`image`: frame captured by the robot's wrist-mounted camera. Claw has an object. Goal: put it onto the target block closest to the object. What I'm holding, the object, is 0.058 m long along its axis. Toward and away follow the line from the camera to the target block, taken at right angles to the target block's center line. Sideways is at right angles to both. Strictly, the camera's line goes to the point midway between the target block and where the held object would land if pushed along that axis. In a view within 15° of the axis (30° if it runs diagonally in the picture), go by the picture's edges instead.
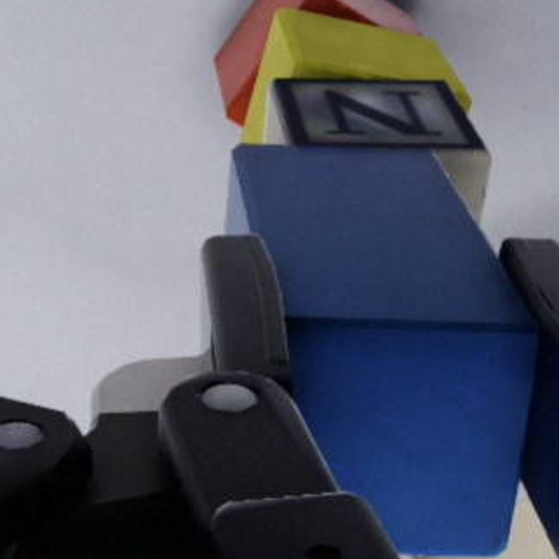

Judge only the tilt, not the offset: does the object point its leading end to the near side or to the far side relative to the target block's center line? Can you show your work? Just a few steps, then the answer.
Leading end at (323, 240)
50 mm back along its center line: (382, 408)
If it were straight, that would be at (388, 442)
The difference has a component of 33.2 px to the near side
At about 7.14 px/mm, that's 33.2 / 7.14 = 4.6 mm
Its rear end leans asin(4.6 / 50) = 5° that way, so its leading end points to the far side
Answer: Far side
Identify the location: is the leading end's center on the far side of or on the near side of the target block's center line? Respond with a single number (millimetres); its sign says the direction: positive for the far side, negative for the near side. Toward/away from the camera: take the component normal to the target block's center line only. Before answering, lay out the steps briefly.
Leading end at (323, 240), target block at (381, 241)
Gap along the axis ≈ 4.2 mm
Pushed straight on, it lands at (319, 227)
Its miss has a component of 33.5 px to the near side
Scale that way ≈ 5.92 px/mm
Offset = 33.5 / 5.92 = 5.7 mm
Answer: -5.7
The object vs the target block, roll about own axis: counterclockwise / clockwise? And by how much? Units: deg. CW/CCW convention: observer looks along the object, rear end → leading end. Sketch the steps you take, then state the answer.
Across its leading end, its midline runs from (222, 237) to (424, 244)
Matched to the target block, that would run from (222, 238) to (424, 243)
So it's rolled about 1° clockwise
Answer: Clockwise, 1°
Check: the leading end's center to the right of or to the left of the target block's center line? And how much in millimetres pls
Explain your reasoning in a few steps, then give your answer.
Leading end at (323, 240), target block at (381, 241)
Gap along the axis ≈ 4.2 mm
Pushed straight on, it lands at (319, 227)
Its miss has a component of 53.4 px left
Scale that way ≈ 6.83 px/mm
Offset = 53.4 / 6.83 = 7.8 mm
Answer: Left, 7.8 mm
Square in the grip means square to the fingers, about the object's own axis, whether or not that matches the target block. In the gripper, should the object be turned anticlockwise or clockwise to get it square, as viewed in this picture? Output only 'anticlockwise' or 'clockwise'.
anticlockwise
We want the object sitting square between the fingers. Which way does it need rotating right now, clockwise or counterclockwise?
It needs rotating counterclockwise, by 2°.
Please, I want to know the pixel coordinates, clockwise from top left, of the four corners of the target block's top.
(290, 147), (494, 150), (465, 328), (274, 326)
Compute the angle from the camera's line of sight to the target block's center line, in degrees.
30°
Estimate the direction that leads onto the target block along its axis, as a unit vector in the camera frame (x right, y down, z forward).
[-0.05, -0.48, 0.88]
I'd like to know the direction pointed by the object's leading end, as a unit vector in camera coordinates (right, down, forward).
[-0.03, -0.40, 0.92]
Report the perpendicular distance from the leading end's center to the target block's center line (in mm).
9.6 mm
